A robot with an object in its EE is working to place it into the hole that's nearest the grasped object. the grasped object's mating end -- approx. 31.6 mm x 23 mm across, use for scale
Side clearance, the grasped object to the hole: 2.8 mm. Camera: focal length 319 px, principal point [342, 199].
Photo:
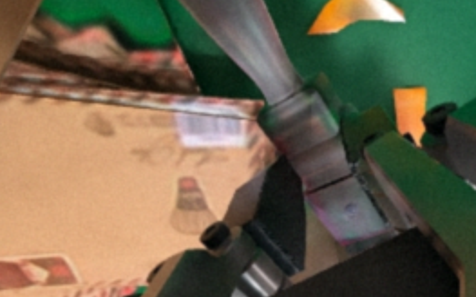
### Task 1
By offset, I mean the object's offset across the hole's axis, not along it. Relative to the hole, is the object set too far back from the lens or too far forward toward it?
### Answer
Too far forward toward the lens, 2.2 mm.
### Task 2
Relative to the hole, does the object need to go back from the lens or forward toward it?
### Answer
Back from the lens, 2.2 mm.
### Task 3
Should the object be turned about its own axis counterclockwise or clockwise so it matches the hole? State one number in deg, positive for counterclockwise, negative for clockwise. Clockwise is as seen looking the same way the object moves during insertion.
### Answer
+15
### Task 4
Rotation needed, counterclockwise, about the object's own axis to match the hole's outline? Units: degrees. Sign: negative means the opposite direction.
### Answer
+15
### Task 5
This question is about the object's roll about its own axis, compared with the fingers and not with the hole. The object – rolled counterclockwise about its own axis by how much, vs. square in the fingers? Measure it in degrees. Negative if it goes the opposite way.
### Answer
-13
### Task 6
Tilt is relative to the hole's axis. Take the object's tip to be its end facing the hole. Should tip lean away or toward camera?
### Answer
away
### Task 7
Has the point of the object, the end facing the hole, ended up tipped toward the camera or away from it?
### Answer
Toward the camera
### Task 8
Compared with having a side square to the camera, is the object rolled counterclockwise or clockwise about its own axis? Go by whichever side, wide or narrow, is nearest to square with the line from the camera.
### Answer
Clockwise
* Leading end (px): [373, 220]
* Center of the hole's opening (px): [377, 217]
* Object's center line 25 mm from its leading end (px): [346, 179]
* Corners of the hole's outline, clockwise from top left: [338, 217], [403, 181], [424, 216], [347, 256]
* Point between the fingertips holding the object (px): [319, 137]
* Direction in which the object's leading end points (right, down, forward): [0.50, 0.71, 0.50]
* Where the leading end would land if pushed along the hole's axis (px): [374, 222]
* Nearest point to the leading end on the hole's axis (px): [375, 214]
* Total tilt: 3 deg
